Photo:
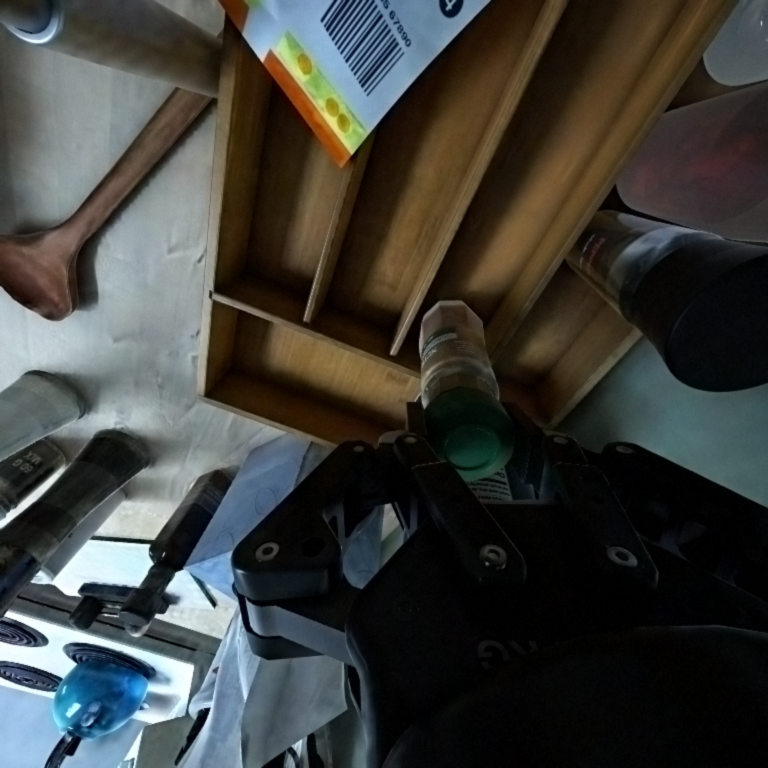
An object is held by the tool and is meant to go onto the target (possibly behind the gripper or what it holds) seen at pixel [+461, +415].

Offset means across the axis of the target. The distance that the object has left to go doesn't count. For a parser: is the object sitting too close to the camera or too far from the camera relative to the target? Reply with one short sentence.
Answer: It is too close to the camera.
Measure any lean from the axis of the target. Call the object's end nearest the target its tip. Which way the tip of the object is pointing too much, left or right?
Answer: It points too much to the left.
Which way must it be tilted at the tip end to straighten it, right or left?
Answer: right
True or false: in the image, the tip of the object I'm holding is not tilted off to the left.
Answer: False
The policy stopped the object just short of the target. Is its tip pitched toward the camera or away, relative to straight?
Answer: Its tip is pitched away from the camera.
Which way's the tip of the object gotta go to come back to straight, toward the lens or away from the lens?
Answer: Toward
